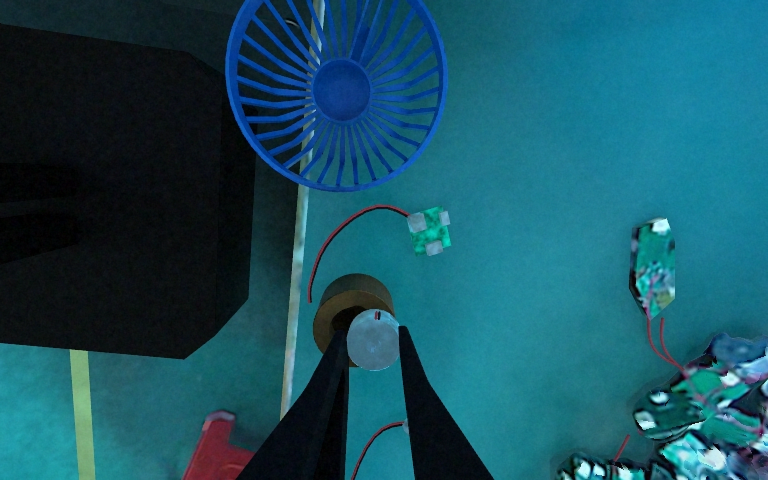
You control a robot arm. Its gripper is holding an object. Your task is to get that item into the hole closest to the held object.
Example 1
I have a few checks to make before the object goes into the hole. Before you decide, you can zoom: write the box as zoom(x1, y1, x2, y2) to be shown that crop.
zoom(300, 250, 480, 430)
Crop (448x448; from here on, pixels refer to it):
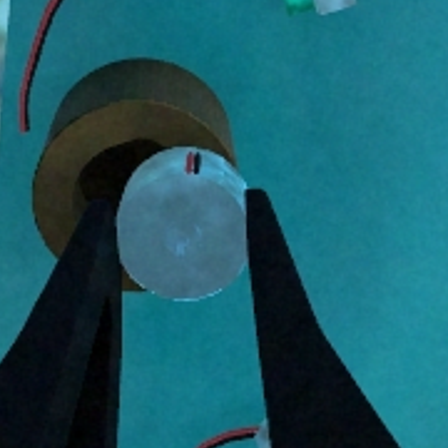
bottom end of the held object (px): (186, 209)
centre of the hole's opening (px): (136, 199)
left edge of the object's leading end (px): (121, 207)
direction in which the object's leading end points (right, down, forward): [0.02, -0.12, 0.99]
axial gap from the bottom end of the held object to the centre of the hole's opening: 6.2 mm
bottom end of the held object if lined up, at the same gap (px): (135, 215)
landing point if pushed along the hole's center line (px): (185, 194)
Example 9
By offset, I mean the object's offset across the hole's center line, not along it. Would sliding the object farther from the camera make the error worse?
No
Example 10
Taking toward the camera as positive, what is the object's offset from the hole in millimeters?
1.2 mm
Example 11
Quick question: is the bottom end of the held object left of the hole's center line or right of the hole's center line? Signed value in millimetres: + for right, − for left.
+9.3
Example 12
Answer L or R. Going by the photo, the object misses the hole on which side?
R
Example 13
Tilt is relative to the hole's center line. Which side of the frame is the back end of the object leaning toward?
Left
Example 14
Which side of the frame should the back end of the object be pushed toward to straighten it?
Right
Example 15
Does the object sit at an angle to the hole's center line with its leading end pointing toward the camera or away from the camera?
away
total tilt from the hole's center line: 6.6°
